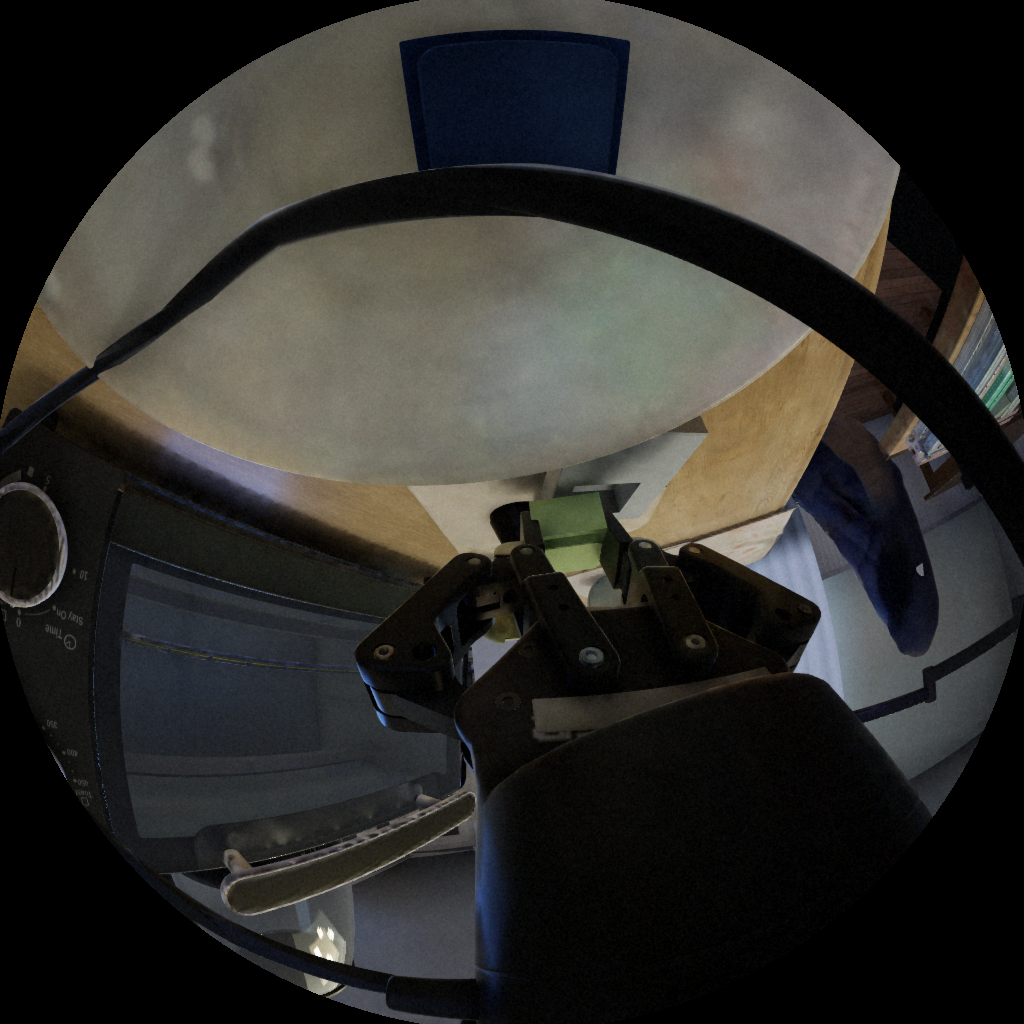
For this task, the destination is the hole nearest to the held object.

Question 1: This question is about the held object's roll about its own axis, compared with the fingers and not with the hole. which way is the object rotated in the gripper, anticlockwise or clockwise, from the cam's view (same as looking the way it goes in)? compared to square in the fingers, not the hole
anticlockwise
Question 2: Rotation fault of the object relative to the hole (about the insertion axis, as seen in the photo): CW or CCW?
CCW
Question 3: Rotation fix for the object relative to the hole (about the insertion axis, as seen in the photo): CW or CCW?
CW
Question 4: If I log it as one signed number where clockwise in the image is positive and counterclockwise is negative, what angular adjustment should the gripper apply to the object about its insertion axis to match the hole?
10°
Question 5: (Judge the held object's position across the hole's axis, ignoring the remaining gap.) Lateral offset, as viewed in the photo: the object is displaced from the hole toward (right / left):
Left
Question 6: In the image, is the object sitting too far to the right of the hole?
No
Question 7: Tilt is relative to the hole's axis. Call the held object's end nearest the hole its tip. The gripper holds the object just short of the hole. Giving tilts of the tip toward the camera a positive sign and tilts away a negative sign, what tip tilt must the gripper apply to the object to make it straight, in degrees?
+10°
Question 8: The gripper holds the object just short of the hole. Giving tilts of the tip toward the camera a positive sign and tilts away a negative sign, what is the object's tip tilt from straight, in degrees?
-10°
